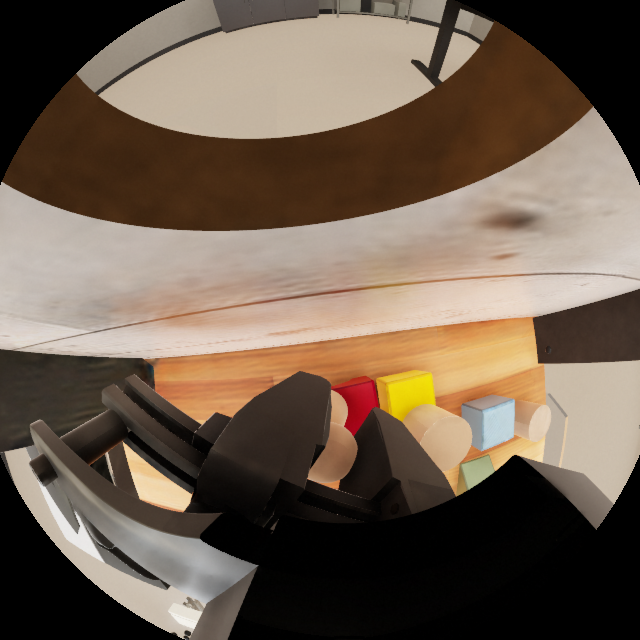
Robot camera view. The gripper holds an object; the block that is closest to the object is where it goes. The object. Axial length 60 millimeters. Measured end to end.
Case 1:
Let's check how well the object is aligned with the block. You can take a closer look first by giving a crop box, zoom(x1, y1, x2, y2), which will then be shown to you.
zoom(130, 290, 380, 540)
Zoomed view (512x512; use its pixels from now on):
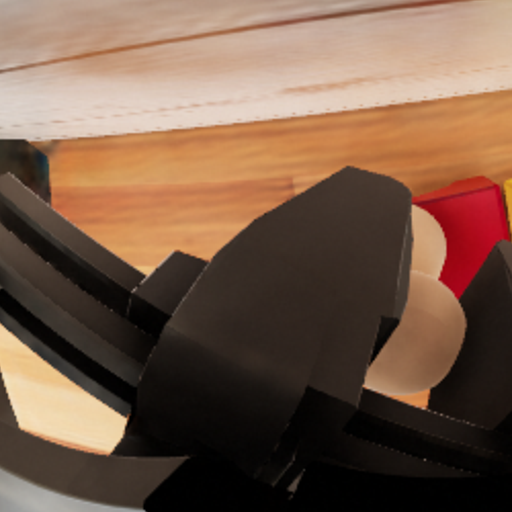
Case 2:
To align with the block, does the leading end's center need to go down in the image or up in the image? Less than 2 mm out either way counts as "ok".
down
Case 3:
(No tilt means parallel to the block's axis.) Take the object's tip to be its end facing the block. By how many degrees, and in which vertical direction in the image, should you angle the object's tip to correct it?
2° down
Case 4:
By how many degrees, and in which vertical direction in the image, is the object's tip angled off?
2° up
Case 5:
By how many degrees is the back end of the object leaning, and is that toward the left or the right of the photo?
2°, toward the right.
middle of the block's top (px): (398, 261)
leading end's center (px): (397, 249)
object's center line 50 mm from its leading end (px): (400, 331)
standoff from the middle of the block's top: 5 mm
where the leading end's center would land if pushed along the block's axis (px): (398, 244)
